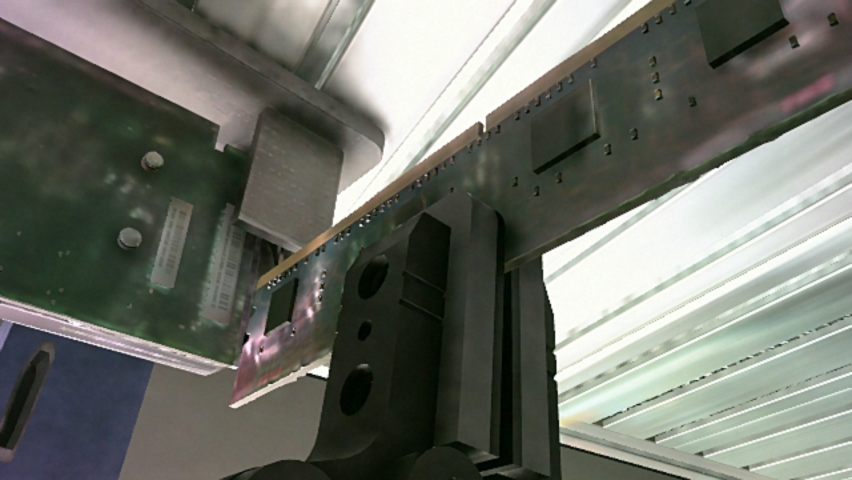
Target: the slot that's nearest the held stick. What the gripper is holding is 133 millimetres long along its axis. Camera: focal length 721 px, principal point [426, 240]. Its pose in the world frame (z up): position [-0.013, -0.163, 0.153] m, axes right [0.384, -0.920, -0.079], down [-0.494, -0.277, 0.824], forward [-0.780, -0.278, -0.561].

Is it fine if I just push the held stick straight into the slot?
Not yet. Shift the held stick 13.8 mm left and 18.3 mm up in the image. Then push it straight in.
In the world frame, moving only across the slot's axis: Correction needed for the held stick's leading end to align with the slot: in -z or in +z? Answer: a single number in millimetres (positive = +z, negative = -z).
-16.8
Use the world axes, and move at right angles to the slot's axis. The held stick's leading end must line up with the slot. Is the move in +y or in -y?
+y
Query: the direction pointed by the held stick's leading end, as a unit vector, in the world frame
[-0.95, 0.32, 0.02]
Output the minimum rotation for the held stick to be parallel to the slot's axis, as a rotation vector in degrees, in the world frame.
[0, -1, 1]
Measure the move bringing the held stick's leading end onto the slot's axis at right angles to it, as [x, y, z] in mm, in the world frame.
[4.8, 14.8, -16.8]
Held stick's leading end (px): [247, 339]
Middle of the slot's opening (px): [24, 397]
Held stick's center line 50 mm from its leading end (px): [391, 251]
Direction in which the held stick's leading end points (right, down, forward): [-0.66, 0.40, 0.64]
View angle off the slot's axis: 19°
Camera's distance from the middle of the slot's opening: 28.9 cm
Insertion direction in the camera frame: [-0.65, 0.38, 0.66]
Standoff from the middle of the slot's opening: 137.1 mm
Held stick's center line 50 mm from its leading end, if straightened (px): [388, 254]
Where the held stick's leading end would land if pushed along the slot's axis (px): [52, 457]
